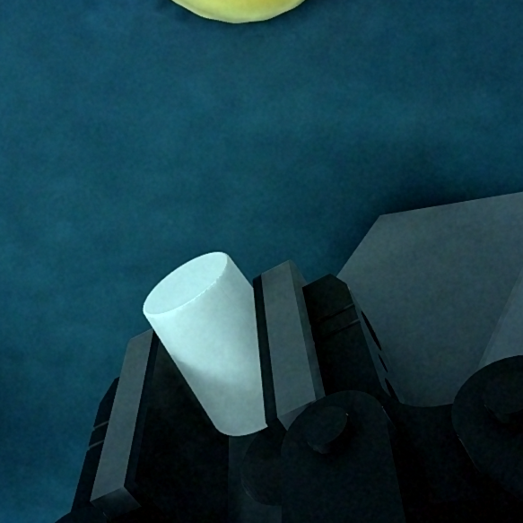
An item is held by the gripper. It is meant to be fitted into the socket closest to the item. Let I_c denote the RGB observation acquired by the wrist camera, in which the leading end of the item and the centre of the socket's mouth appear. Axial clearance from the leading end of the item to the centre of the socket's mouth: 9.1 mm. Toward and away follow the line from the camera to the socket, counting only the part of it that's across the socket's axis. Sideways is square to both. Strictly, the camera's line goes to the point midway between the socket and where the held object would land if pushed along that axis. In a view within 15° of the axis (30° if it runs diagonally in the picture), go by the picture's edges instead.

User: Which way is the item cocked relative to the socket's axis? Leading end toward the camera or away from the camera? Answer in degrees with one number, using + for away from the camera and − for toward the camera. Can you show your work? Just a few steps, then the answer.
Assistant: If it were straight, the item would be seen about 58° from end-on
It's seen about 58° from end-on
Its back end leans 58 - 58 = 0°
=> 0
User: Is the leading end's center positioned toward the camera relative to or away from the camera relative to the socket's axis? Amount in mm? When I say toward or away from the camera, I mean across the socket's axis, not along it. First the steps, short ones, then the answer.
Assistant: Leading end at (262, 393), socket at (299, 447)
Gap along the axis ≈ 9.1 mm
Pushed straight in, it lands at (287, 430)
Its miss has a component of 20.7 px away from the camera
Scale that way ≈ 3.62 px/mm
Offset = 20.7 / 3.62 = 5.7 mm
=> Away, 5.7 mm
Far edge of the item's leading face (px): (246, 370)
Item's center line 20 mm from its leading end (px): (199, 303)
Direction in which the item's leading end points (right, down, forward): [0.49, 0.79, 0.35]
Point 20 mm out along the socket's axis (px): (239, 359)
